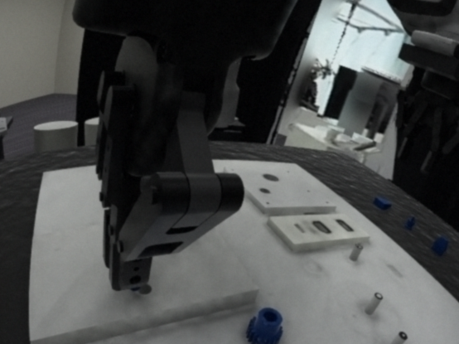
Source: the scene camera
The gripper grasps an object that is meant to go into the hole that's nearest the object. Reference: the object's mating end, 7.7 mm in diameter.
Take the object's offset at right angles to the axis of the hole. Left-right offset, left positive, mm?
6 mm
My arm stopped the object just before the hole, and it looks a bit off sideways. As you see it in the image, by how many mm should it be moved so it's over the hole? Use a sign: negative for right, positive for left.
-6 mm
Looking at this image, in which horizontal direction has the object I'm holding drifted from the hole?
To the left.
